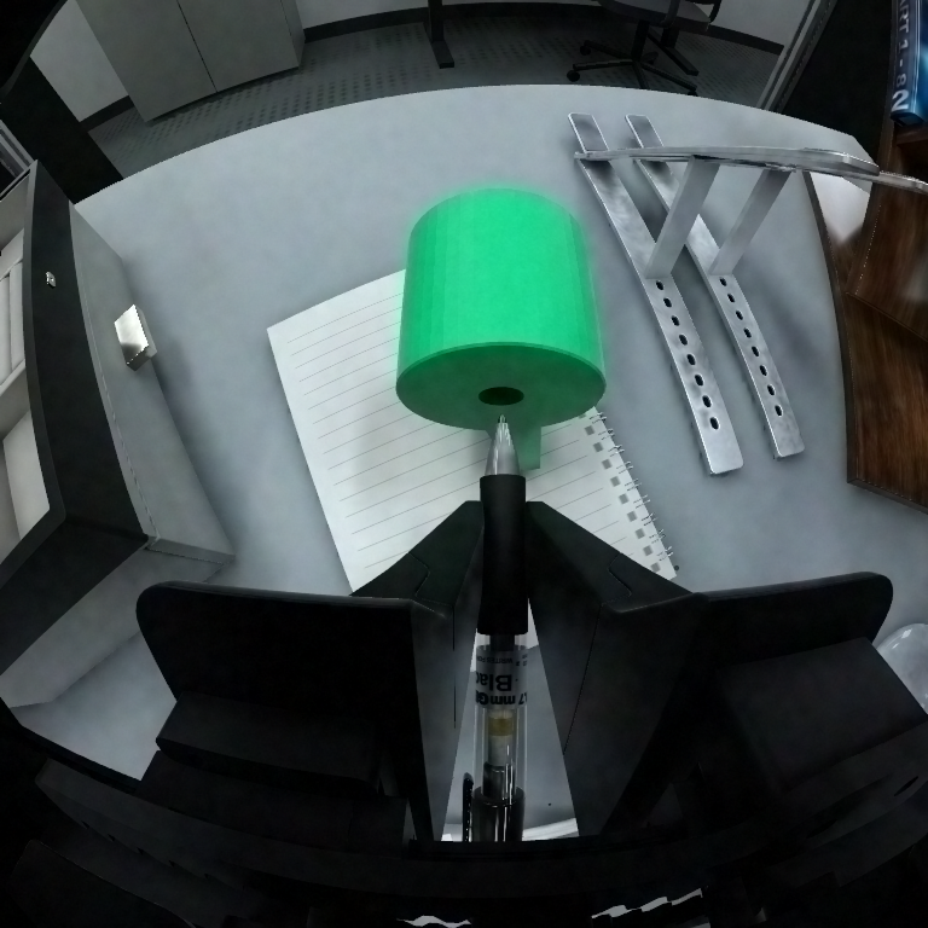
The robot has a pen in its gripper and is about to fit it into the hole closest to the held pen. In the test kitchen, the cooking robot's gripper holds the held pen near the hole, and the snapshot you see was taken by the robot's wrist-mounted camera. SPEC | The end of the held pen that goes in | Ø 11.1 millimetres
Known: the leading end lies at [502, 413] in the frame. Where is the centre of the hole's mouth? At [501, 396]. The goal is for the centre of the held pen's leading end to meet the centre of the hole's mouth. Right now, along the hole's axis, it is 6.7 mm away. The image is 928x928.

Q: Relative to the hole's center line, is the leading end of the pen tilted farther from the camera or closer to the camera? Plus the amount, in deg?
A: 1 deg closer
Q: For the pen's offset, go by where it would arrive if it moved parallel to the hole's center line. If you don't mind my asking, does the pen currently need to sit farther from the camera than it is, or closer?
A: farther
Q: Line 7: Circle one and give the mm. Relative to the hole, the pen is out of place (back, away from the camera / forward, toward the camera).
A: Forward, toward the camera, 5 mm
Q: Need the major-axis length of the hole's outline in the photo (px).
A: 46
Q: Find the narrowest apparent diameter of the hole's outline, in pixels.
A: 18
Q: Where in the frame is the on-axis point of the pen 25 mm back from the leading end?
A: [502, 512]
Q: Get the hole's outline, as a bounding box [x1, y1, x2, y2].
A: [478, 387, 524, 405]
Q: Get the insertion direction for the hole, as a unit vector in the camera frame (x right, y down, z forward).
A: [0.01, -0.96, 0.26]
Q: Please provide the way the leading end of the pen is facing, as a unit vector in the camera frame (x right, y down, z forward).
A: [0.01, -0.97, 0.25]
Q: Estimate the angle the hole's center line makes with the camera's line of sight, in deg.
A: 66
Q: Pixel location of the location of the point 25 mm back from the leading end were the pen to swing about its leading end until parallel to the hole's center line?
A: [503, 512]
